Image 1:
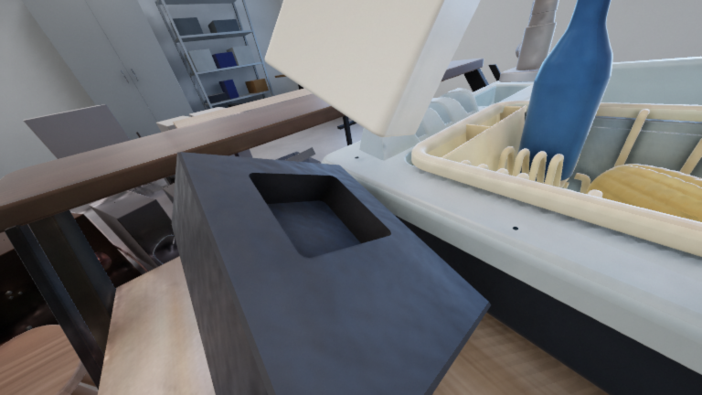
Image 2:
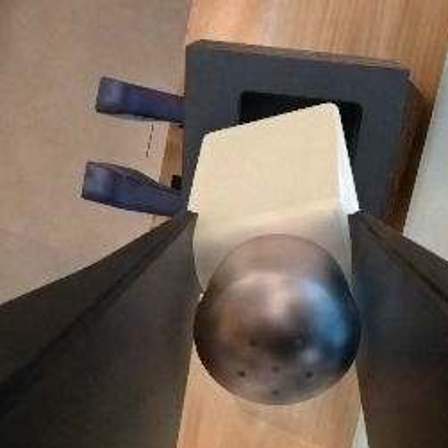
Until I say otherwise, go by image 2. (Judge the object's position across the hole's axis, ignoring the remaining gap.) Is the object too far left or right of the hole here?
left
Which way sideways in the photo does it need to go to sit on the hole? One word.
right
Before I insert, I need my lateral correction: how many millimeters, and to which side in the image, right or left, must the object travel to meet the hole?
2.9 mm, right
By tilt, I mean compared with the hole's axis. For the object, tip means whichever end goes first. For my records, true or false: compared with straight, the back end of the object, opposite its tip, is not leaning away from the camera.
False
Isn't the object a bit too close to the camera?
Yes
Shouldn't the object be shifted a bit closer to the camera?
No
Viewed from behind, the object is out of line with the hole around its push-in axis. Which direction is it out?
Counterclockwise
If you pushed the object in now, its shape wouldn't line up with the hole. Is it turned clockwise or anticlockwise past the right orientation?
It's turned anticlockwise past it.
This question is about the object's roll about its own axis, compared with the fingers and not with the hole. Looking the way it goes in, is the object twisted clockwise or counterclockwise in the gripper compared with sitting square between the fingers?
It's twisted counterclockwise in the gripper.
